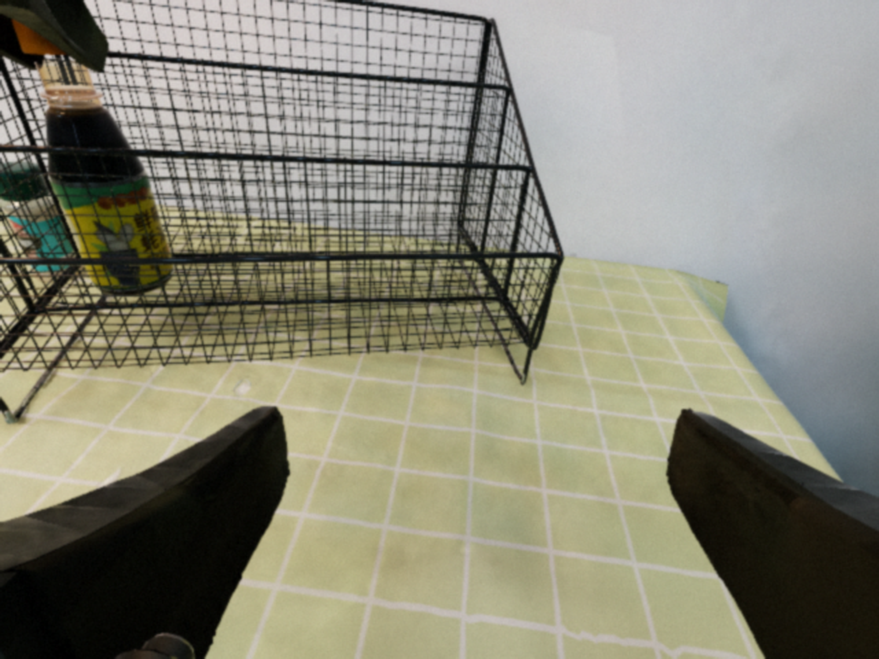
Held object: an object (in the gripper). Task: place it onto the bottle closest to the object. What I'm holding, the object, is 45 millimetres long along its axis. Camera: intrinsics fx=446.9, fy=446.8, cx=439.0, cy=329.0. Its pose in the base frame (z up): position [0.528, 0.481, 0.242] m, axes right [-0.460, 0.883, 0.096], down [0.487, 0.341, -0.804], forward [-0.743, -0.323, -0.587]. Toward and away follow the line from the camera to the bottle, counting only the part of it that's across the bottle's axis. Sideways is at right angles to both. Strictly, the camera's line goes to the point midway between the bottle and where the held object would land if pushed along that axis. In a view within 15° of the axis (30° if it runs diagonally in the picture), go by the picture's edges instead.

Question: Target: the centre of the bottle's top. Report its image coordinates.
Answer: (70, 88)

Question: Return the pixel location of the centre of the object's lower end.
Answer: (57, 52)

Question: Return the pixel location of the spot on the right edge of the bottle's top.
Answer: (95, 88)

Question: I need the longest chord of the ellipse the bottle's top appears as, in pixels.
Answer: 52 px

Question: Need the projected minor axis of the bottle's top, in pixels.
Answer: 8 px

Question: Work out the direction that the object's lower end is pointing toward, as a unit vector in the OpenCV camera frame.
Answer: [-0.05, 0.82, 0.57]

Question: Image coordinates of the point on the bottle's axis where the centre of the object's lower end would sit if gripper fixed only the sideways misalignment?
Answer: (57, 51)

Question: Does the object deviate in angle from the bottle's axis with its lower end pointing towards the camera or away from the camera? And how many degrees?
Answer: Towards, 3°

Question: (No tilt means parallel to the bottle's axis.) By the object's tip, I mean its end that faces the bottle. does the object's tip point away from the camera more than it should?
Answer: no

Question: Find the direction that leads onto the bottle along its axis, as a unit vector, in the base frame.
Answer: [0.00, 0.00, -1.00]

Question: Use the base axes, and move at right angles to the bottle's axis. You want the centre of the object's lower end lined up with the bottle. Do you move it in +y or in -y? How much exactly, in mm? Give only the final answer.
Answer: -y, 5 mm

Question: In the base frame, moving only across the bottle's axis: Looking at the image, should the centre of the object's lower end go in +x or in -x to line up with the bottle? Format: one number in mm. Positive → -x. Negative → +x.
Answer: 3

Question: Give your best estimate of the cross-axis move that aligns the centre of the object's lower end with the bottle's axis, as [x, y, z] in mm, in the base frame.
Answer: [-2.7, -5.0, 0.0]

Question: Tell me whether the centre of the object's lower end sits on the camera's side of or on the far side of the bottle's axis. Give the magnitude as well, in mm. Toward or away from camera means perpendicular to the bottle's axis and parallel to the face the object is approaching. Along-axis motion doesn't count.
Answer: Unclear from this view: probably between 17 mm to the camera's side and 2 mm to the far side. A closer look or another angle would help.

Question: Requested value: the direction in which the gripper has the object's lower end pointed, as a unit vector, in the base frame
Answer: [0.00, 0.05, -1.00]
